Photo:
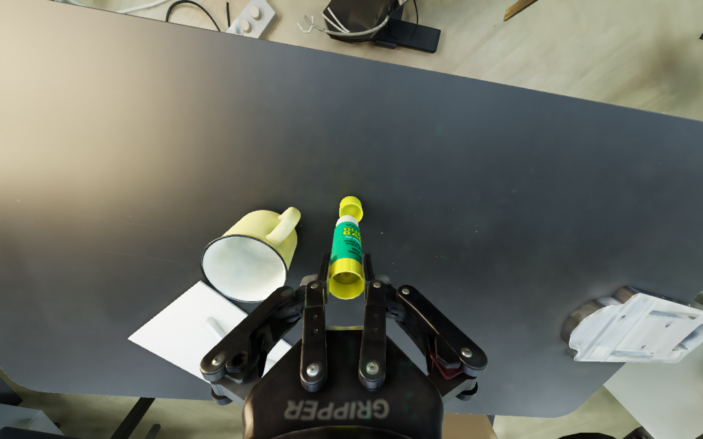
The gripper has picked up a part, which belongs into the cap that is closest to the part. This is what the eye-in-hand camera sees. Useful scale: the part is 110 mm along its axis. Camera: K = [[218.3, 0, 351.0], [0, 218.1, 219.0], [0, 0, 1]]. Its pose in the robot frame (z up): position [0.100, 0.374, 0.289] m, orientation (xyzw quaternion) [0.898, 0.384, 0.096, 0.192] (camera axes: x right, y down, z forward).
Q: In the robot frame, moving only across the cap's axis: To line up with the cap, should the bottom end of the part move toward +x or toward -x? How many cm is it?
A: -x, 0.16 cm
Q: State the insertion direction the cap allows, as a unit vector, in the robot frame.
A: [0.00, 0.00, -1.00]
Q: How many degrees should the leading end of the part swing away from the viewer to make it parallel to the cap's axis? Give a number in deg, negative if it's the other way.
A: 0.2
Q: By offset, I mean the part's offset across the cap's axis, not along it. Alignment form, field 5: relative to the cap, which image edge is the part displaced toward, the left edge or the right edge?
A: Left edge
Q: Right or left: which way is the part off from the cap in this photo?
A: It's off to the left.
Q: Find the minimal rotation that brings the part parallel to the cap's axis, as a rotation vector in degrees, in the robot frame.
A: [-1, 0, 0]
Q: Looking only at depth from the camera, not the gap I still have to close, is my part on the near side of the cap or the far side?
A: It's on the far side.
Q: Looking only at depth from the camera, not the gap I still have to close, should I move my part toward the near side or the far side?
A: Toward the near side.
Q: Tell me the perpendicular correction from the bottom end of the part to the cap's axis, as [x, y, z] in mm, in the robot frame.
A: [-1.6, 8.4, 0.0]
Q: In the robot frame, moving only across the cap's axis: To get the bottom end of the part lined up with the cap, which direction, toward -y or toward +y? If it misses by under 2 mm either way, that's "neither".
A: +y
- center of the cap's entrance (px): [351, 214]
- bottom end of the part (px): [347, 224]
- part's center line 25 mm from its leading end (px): [347, 233]
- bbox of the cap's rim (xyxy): [340, 203, 361, 223]
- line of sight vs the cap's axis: 23.4°
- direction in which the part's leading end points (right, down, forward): [-0.01, -0.42, 0.91]
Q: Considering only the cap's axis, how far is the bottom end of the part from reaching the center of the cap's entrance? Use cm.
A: Can't tell exactly from this far: roughly 0.00 to 2.00 cm. A closer look would help.
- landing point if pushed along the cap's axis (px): [347, 218]
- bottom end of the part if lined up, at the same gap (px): [351, 218]
